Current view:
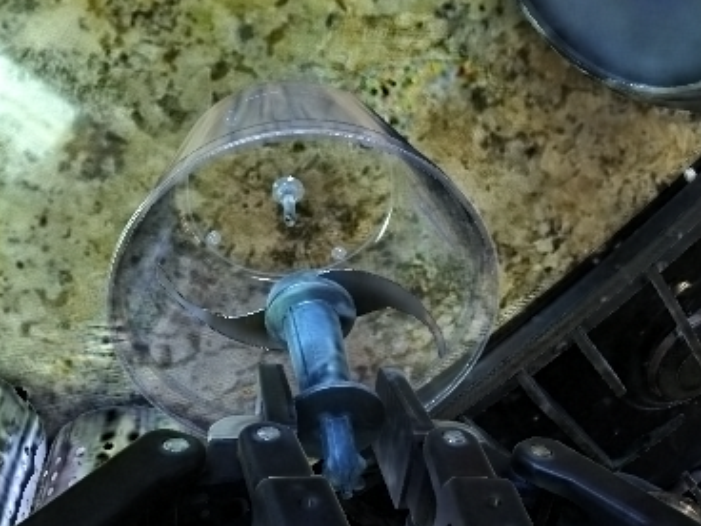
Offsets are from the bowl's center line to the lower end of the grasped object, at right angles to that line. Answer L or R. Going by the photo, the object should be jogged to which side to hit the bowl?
L
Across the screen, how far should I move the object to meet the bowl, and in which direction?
2 mm to the left
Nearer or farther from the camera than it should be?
nearer
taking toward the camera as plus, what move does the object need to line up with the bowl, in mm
-9 mm
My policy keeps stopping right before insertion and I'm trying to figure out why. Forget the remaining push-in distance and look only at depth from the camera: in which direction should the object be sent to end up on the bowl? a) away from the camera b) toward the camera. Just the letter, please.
a
